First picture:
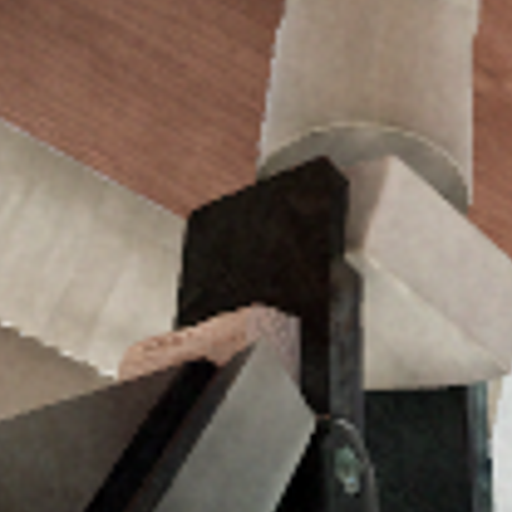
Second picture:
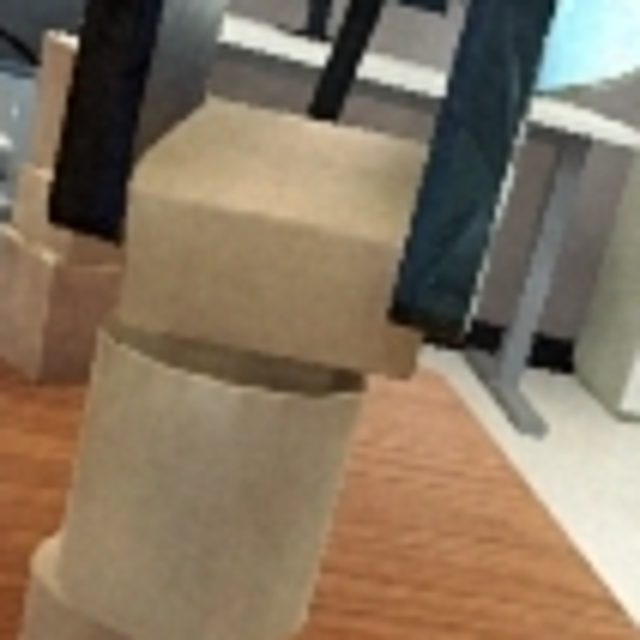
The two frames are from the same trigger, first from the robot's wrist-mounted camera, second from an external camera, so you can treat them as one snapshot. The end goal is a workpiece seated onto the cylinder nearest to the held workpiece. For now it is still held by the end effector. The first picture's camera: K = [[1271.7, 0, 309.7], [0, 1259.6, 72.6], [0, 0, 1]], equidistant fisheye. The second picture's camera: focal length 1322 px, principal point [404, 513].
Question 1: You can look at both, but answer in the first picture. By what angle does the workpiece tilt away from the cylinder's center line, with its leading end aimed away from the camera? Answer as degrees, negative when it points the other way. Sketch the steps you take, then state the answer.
If it were straight, the workpiece would be seen about 52° from end-on
It's seen about 60° from end-on
Its tail end leans 60 - 52 = 8° away from the camera, so its leading end points toward the camera
Answer: -8

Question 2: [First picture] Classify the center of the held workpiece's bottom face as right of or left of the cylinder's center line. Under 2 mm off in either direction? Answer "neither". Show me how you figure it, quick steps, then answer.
Leading end at [384, 240], cylinder at [362, 200]
Gap along the axis ≈ 6.2 mm
Pushed straight on, it lands at [386, 204]
Its miss has a component of 24.5 px right
Scale that way ≈ 7.52 px/mm
Offset = 24.5 / 7.52 = 3.3 mm
Answer: right

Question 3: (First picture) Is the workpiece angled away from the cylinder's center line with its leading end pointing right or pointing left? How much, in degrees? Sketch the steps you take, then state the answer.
Leading end at [384, 240]
10 mm back along its center line: [363, 305]
If it were straight, that would be at [380, 302]
The difference has a component of 16.4 px left
At about 7.98 px/mm, that's 16.4 / 7.98 = 2.1 mm
Its tail end leans asin(2.1 / 10) = 12° that way, so its leading end points right
Answer: right, 12°

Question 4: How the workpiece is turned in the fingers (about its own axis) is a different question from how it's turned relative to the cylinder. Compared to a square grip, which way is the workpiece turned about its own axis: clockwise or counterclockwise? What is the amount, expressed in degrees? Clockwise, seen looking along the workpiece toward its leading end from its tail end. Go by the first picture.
counterclockwise, 10°
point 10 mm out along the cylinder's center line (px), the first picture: [357, 259]
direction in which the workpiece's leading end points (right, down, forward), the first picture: [0.29, -0.75, 0.60]
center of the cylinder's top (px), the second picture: [239, 346]
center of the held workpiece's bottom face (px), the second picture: [276, 292]
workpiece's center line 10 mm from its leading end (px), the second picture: [291, 204]
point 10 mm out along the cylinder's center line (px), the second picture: [258, 255]
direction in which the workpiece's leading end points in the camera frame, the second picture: [-0.21, 0.80, 0.56]
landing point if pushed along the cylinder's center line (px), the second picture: [264, 347]
